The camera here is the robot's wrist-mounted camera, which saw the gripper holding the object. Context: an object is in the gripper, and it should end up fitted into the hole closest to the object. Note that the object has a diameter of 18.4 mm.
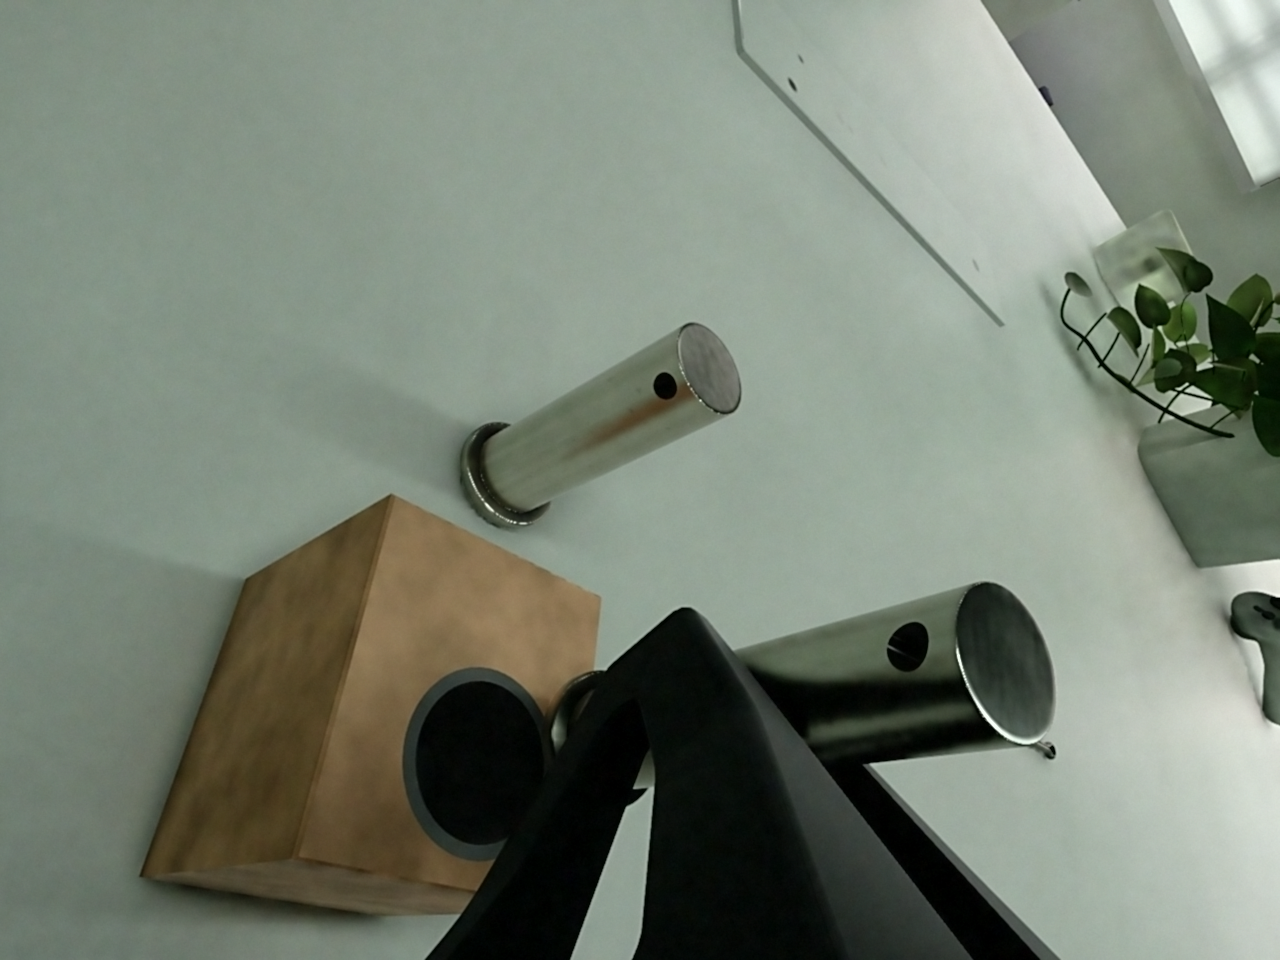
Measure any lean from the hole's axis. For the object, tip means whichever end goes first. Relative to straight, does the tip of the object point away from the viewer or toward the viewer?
away
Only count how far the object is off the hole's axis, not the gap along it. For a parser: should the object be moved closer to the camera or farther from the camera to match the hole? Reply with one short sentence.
It should be moved closer to the camera.
